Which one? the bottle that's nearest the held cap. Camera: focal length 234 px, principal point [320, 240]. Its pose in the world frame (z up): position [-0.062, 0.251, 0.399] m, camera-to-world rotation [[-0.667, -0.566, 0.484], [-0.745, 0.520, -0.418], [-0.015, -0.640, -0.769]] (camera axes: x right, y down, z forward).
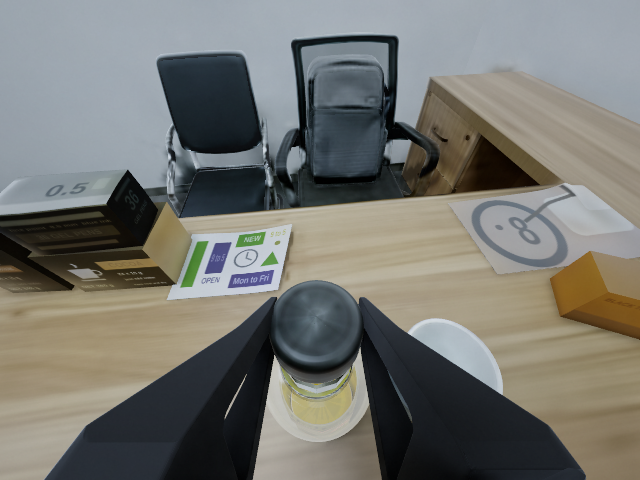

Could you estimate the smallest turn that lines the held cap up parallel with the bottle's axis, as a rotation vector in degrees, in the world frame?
[-4, -3, 0]
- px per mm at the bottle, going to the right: 2.1
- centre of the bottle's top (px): [316, 344]
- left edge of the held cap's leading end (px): [272, 338]
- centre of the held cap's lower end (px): [316, 334]
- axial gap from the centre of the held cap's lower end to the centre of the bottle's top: 4 mm

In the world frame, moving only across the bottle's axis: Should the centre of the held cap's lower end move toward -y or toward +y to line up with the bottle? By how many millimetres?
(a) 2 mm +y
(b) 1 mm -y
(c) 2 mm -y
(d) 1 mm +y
a
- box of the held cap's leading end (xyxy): [272, 296, 360, 384]
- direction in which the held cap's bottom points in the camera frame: [0.00, 0.71, 0.71]
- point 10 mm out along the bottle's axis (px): [316, 338]

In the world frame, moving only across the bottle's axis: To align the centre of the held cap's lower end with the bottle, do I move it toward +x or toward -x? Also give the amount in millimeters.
3 mm -x
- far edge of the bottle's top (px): [314, 309]

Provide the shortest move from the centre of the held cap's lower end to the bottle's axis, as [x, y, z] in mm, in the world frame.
[-2.9, 2.4, 0.0]
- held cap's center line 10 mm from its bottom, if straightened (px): [315, 327]
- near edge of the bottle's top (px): [320, 388]

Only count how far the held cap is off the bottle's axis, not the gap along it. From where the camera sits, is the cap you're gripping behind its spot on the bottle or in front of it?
Behind

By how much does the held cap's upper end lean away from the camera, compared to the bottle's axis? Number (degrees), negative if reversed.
5

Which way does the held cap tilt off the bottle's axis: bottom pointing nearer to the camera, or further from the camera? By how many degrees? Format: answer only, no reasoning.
5° nearer
